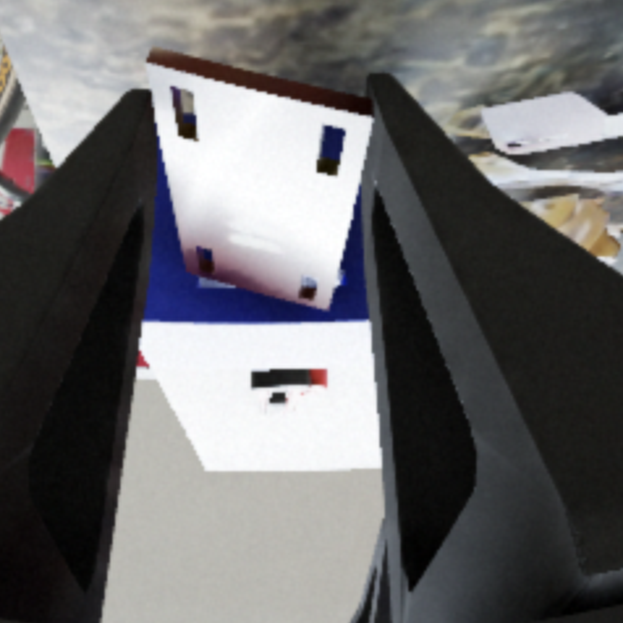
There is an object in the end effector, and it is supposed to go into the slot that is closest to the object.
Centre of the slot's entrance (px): [272, 279]
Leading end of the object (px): [258, 286]
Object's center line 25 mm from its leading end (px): [258, 243]
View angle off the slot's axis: 16°
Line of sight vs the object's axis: 18°
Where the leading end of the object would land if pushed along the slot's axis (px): [258, 289]

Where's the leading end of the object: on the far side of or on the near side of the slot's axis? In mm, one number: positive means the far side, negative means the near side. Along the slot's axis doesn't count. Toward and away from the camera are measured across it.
-2

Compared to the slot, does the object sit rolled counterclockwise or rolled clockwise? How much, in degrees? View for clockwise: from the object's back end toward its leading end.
17° clockwise

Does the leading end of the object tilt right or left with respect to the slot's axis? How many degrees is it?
1° right

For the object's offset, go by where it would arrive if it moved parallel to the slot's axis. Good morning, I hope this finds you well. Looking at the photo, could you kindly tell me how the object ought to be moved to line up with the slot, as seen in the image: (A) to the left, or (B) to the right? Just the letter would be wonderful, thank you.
B

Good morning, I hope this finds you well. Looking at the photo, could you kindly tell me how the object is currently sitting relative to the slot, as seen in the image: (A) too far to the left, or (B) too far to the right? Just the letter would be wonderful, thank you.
A

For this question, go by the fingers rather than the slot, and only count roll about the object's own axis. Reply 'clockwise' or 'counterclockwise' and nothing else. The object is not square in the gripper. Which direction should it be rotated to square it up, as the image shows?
counterclockwise

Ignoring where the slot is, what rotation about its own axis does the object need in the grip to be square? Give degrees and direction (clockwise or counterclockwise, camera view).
16° counterclockwise

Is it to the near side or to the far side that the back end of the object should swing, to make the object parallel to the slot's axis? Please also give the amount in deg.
3° to the near side

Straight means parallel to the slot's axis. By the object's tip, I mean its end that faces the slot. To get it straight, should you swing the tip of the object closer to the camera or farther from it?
farther
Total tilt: 3°
